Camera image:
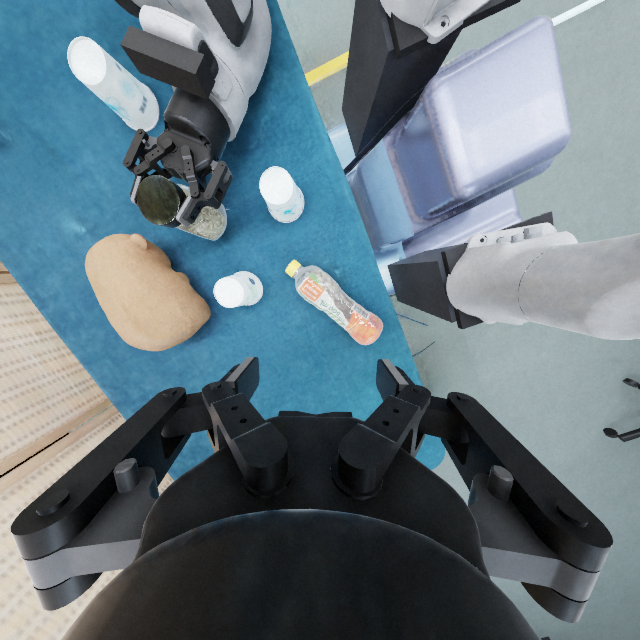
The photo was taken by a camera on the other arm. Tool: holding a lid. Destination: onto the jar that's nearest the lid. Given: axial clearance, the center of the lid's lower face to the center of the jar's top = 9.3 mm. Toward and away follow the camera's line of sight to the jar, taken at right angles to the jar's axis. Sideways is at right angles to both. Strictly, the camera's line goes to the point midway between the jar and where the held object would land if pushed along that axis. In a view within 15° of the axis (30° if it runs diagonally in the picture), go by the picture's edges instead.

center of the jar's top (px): (175, 206)
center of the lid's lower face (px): (167, 204)
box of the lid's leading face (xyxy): [147, 180, 188, 227]
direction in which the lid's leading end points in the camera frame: [0.09, -0.19, 0.98]
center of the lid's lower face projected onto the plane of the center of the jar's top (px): (172, 206)
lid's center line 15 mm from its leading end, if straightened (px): (160, 201)
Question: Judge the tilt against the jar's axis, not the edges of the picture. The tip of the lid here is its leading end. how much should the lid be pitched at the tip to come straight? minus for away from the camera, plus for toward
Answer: -5°
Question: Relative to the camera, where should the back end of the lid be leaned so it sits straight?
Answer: Toward the camera
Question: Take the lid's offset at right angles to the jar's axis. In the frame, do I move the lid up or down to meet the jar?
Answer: up
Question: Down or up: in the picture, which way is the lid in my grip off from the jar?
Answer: down
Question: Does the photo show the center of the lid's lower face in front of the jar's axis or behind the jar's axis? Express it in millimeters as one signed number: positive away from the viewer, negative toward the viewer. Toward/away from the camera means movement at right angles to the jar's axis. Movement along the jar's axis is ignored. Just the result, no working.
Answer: 4.6
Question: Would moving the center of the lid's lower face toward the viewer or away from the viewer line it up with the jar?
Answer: toward
